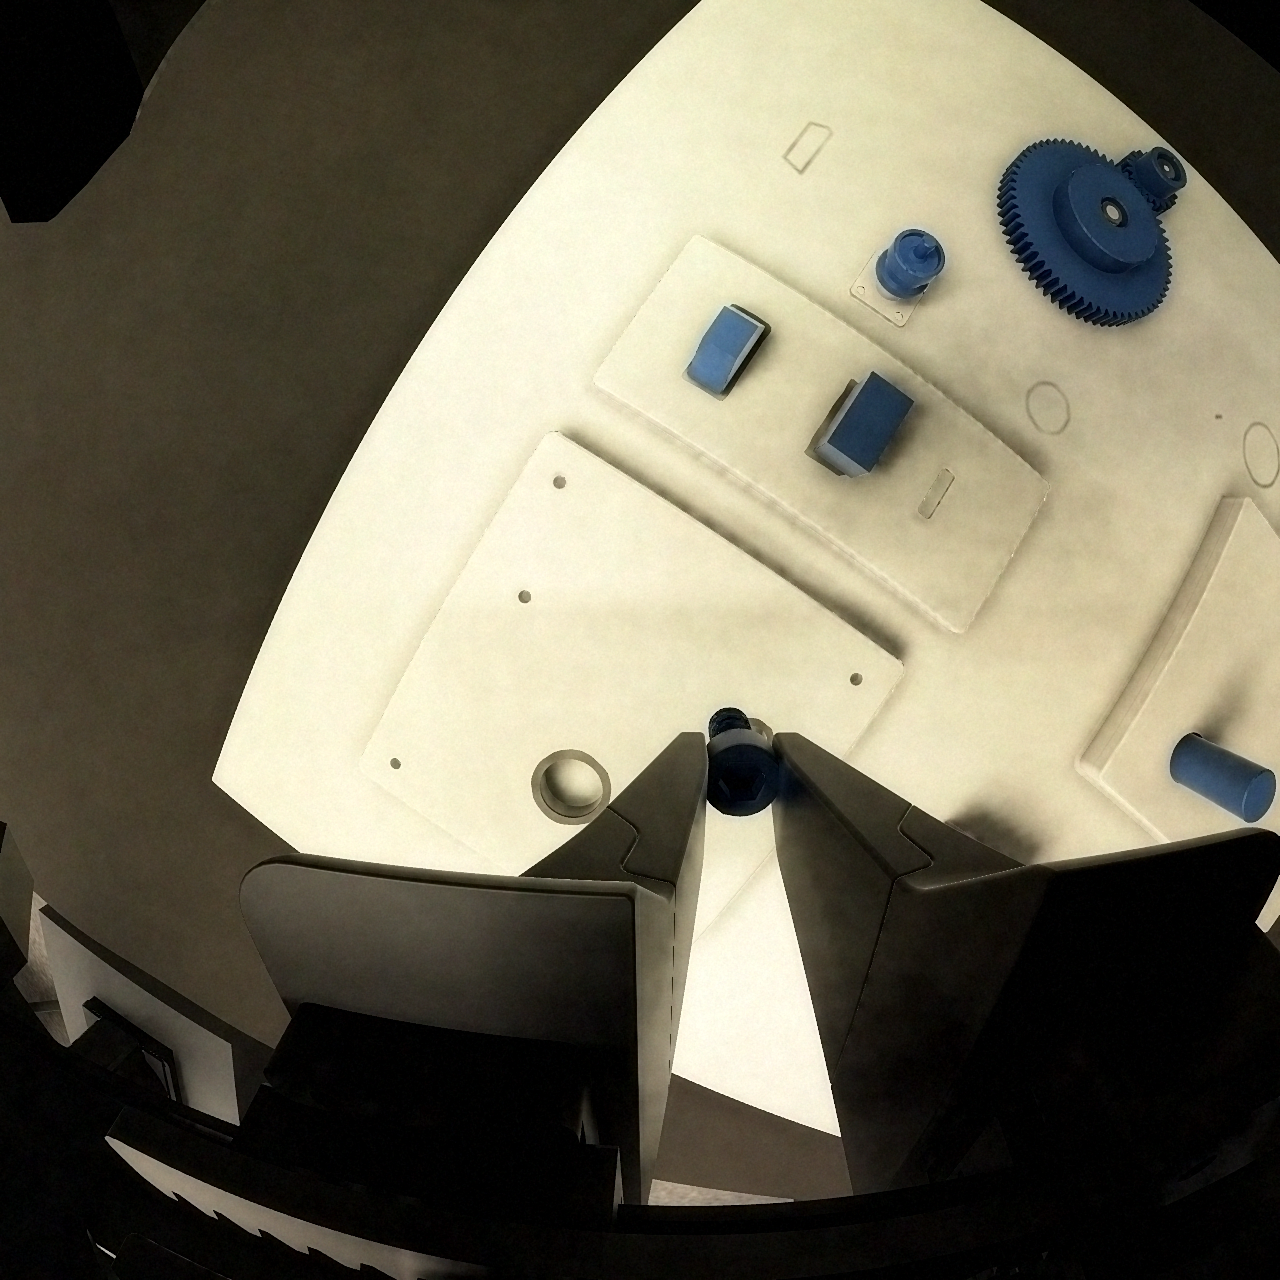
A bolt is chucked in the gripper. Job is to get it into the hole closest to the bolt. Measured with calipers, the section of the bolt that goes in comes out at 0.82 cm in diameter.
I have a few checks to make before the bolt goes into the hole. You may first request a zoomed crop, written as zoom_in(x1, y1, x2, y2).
zoom_in(560, 590, 860, 890)
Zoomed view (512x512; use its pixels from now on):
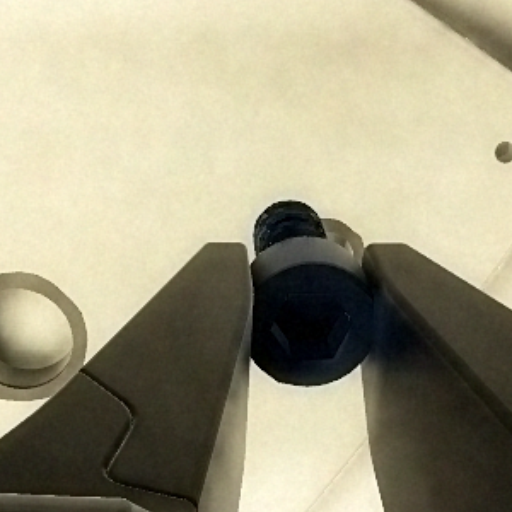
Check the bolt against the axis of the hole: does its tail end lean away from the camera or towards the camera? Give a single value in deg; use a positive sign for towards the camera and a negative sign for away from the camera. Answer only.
-2
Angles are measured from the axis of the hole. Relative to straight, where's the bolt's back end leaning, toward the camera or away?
It's leaning away from the camera.
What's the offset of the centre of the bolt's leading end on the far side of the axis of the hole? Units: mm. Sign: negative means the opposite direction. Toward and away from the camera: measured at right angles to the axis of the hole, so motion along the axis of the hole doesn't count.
-17.1
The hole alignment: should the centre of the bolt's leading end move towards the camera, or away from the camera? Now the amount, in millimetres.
Away, 17.1 mm
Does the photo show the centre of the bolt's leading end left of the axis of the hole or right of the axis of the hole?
Left
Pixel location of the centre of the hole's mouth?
(324, 259)
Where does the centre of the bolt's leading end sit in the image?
(287, 232)
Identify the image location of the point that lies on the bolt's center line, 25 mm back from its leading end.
(307, 313)
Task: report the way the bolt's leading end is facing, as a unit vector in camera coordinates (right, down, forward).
[0.05, -0.19, 0.98]
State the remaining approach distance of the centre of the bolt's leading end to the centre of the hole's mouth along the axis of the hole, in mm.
36.7 mm
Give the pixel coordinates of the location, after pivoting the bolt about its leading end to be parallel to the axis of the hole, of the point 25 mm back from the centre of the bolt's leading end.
(305, 306)
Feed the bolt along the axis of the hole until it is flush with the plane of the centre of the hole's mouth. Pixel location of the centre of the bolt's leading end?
(270, 161)
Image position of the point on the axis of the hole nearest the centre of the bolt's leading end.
(354, 352)
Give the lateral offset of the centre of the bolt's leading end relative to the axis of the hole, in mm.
17.5 mm
